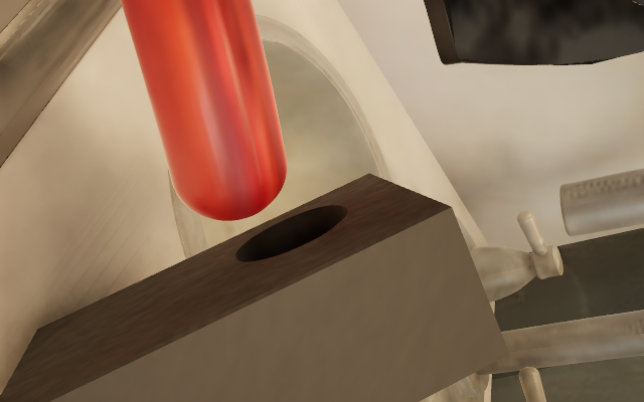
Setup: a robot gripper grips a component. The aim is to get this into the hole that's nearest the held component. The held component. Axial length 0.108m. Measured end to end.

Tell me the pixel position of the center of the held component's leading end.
(244, 215)
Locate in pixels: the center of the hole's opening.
(291, 232)
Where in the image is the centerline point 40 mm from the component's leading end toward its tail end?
(192, 41)
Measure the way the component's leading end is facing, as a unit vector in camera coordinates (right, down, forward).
[0.24, 0.92, 0.30]
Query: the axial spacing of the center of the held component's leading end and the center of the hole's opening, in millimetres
6.4 mm
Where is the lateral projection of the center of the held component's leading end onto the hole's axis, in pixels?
(280, 206)
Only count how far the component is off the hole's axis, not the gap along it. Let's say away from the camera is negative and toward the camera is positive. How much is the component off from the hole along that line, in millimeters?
-6.9 mm
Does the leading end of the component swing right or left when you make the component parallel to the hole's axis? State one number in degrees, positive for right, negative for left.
+8
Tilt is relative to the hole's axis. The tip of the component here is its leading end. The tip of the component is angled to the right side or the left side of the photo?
It is angled to the left side.
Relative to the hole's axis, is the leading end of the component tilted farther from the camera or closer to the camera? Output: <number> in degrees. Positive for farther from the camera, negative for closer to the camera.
+6
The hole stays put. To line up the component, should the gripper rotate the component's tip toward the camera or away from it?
Rotate the tip 6° toward the camera.
